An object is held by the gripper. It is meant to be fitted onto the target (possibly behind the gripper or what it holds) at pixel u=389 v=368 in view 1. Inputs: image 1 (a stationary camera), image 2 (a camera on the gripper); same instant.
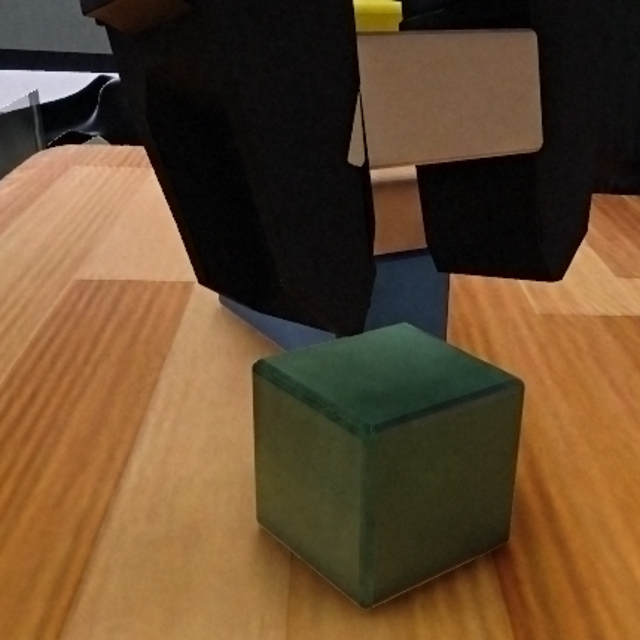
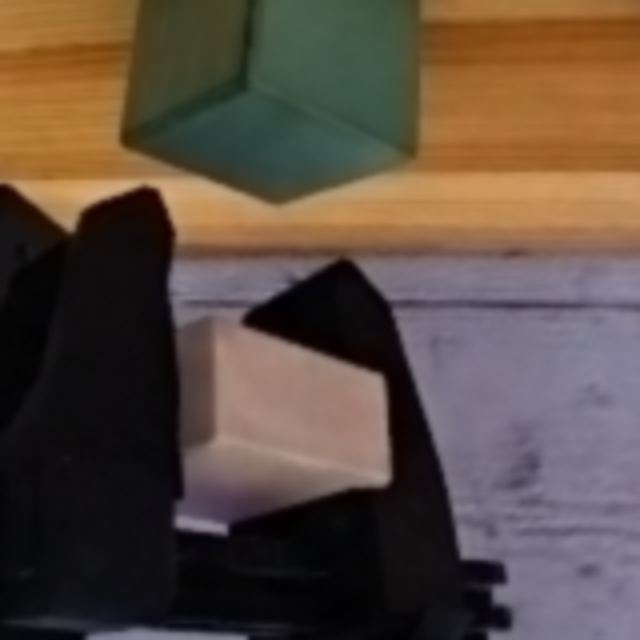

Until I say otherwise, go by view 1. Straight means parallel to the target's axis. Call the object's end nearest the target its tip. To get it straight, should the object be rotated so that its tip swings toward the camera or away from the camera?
Away from the camera
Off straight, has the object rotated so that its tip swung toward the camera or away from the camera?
Toward the camera
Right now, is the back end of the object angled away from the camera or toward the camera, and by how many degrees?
Away from the camera, 9.5 degrees
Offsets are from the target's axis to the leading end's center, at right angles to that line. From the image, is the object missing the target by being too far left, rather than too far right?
Yes
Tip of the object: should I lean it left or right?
Left.
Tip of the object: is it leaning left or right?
Right.
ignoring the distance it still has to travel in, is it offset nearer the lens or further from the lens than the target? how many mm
nearer the lens, 3 mm
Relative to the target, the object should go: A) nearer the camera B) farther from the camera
B
